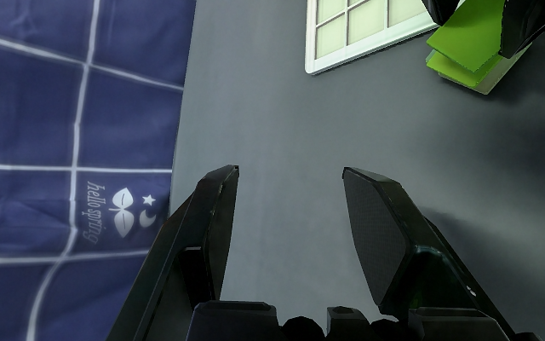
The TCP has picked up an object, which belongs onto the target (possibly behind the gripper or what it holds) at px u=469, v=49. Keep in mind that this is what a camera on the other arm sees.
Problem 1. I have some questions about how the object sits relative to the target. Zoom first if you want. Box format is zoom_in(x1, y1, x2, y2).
zoom_in(325, 0, 545, 220)
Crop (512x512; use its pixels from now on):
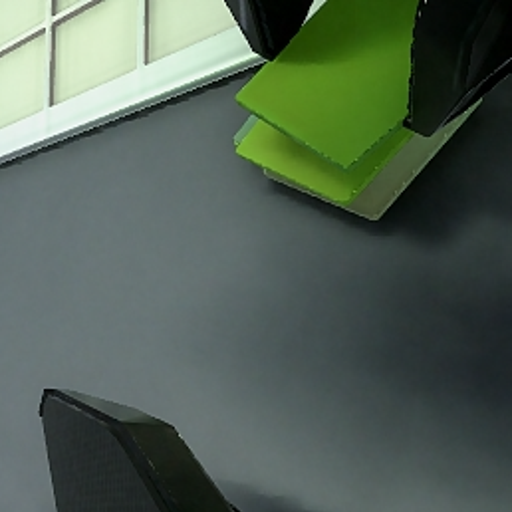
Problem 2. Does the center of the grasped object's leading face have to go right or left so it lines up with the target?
Left
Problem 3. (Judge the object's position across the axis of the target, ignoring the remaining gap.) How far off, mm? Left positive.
-5.1 mm
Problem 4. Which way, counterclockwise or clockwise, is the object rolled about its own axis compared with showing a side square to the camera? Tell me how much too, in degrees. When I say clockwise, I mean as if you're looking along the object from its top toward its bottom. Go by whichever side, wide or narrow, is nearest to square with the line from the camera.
Counterclockwise, 35 degrees
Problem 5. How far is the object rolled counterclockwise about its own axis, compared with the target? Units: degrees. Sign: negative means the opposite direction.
-7
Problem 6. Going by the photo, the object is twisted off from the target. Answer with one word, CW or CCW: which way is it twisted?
CW
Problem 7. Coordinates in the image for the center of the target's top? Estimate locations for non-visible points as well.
x=335, y=115
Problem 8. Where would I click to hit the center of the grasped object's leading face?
x=354, y=74
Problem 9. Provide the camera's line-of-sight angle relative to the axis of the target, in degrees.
27 degrees
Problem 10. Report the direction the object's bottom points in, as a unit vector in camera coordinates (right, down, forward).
[0.68, 0.09, 0.73]
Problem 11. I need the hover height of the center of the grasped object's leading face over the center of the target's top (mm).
13.1 mm
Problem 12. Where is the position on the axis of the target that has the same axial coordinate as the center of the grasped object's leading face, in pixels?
x=319, y=88
